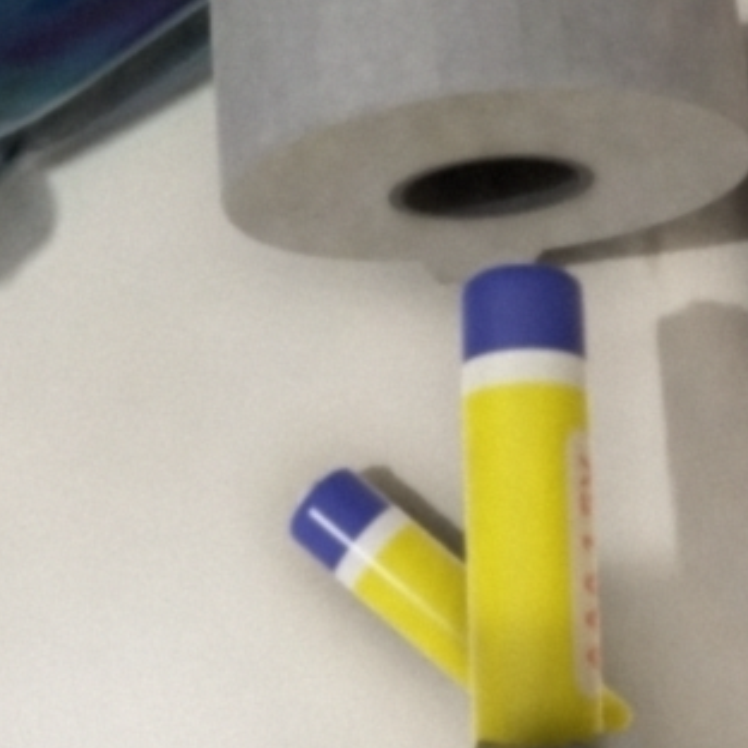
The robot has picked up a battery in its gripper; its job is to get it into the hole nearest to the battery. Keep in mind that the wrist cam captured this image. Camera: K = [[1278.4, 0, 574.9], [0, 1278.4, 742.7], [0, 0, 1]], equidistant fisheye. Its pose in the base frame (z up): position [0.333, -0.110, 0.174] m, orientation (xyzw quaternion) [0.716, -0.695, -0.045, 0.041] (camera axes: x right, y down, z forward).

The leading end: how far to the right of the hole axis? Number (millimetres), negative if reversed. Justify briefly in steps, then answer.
Leading end at (521, 268), hole at (491, 189)
Gap along the axis ≈ 9.0 mm
Pushed straight in, it lands at (510, 168)
Its miss has a component of 21.3 px to the right
Scale that way ≈ 11.61 px/mm
Offset = 21.3 / 11.61 = 1.8 mm
Answer: 1.8

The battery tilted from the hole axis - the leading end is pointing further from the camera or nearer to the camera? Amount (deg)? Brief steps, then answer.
If it were straight, the battery would be seen about 75° from end-on
It's seen about 69° from end-on
Its tail end leans 75 - 69 = 6° nearer to the camera, so its leading end points further from the camera
Answer: 6° further

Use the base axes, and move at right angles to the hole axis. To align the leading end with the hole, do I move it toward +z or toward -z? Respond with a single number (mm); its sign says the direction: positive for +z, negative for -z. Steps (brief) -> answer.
Move to the right ≈ -1.8 mm, along [0.14, -0.99, -0.03]
Move further from the camera ≈ 5.3 mm, along [0.00, 0.03, -1.00]
z: -1.8 × -0.03 + 5.3 × -1.0 = -5.2 mm
Answer: -5.2

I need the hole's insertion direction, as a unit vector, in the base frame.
[0.99, 0.14, 0.00]

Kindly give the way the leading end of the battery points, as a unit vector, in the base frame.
[0.99, 0.07, -0.12]

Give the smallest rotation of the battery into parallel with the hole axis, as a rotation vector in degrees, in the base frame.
[1, -7, 4]

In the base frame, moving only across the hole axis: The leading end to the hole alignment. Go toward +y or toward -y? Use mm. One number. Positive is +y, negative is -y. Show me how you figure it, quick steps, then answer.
Move to the right ≈ -1.8 mm, along [0.14, -0.99, -0.03]
Move further from the camera ≈ 5.3 mm, along [0.00, 0.03, -1.00]
y: -1.8 × -0.99 + 5.3 × 0.03 = 1.9 mm
Answer: 1.9

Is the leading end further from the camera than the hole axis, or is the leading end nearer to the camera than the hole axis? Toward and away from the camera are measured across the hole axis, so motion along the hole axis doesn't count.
Nearer

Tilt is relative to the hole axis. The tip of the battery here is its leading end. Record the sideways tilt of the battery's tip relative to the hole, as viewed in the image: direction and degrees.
Right, 4°
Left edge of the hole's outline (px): (400, 200)
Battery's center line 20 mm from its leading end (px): (529, 500)
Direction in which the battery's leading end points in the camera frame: [-0.04, -1.00, -0.01]
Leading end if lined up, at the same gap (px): (501, 285)
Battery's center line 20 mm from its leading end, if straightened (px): (547, 502)
